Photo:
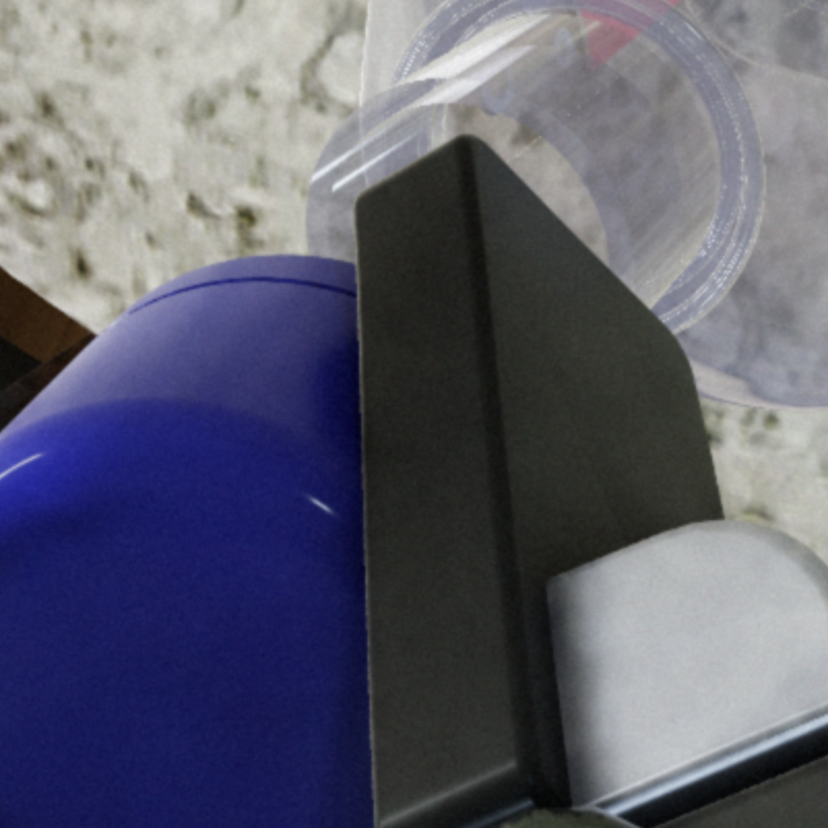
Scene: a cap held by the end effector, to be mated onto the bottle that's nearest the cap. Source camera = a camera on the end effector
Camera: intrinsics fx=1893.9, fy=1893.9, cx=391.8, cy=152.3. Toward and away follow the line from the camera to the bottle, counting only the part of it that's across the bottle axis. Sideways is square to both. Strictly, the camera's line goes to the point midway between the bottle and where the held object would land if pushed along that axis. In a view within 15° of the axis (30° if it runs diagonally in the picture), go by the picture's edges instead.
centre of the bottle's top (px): (463, 250)
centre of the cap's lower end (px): (314, 517)
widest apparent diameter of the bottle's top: 358 px
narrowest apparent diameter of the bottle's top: 305 px
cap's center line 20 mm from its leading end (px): (187, 716)
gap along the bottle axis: 33 mm
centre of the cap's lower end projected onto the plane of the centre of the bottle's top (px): (525, 309)

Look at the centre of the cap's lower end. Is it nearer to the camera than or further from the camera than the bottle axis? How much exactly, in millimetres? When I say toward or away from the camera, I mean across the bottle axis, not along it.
nearer, 1 mm

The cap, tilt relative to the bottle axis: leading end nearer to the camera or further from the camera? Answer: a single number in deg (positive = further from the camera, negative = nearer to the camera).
8

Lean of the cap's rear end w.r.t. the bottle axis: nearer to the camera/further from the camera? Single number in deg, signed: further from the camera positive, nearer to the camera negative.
-8

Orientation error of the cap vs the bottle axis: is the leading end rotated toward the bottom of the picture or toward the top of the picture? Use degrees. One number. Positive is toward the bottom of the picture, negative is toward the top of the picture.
-7

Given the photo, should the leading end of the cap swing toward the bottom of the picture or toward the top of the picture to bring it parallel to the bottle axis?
down
